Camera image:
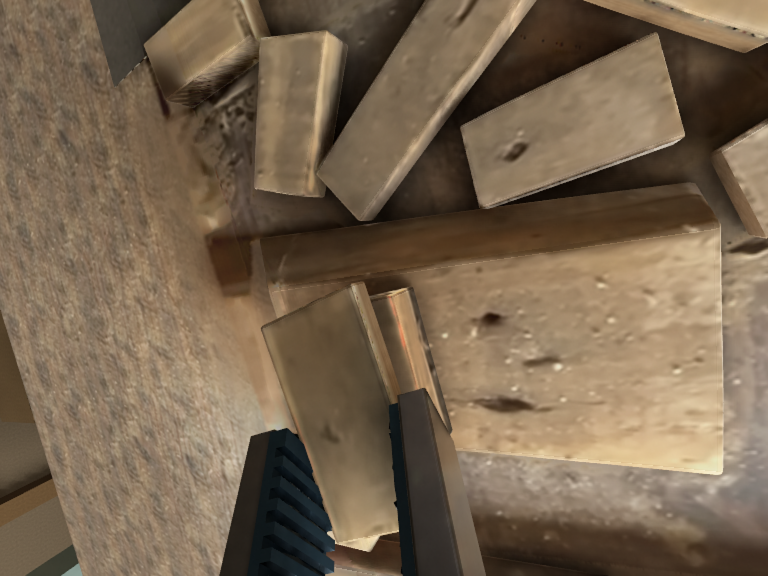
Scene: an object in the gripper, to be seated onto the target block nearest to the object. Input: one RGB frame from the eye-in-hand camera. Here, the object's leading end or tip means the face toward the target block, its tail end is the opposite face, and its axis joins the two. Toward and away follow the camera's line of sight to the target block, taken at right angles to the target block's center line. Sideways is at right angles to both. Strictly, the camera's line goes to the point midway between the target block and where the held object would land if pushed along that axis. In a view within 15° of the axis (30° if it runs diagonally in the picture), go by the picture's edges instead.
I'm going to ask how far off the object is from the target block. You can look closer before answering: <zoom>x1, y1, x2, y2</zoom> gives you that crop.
<zoom>140, 206, 510, 576</zoom>
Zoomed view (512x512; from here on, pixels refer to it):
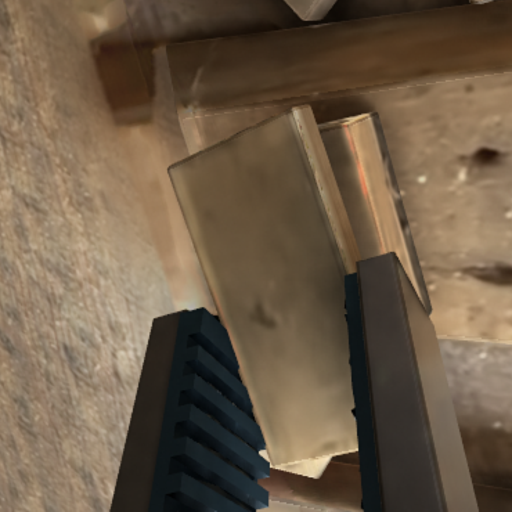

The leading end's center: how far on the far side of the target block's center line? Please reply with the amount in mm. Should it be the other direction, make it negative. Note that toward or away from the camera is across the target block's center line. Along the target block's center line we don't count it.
-0.2

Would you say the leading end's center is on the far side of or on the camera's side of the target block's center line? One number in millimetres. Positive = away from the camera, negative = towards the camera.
-0.2

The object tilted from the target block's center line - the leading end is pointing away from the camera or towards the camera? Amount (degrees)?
Away, 15°

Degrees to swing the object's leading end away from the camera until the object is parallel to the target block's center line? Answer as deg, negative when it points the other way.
-15

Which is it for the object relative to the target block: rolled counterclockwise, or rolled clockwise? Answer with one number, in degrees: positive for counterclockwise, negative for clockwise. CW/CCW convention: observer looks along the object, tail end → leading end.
4

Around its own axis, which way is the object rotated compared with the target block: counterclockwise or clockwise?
Counterclockwise

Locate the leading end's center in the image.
(299, 267)

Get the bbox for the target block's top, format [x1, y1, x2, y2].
[240, 118, 413, 353]

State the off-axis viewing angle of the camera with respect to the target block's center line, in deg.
35°

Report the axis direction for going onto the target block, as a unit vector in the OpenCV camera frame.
[0.43, -0.17, 0.89]

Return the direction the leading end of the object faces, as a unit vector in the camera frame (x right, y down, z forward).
[0.17, -0.07, 0.98]

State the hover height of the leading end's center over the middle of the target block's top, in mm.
10.6 mm

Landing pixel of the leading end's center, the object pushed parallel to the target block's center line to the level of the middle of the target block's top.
(326, 244)
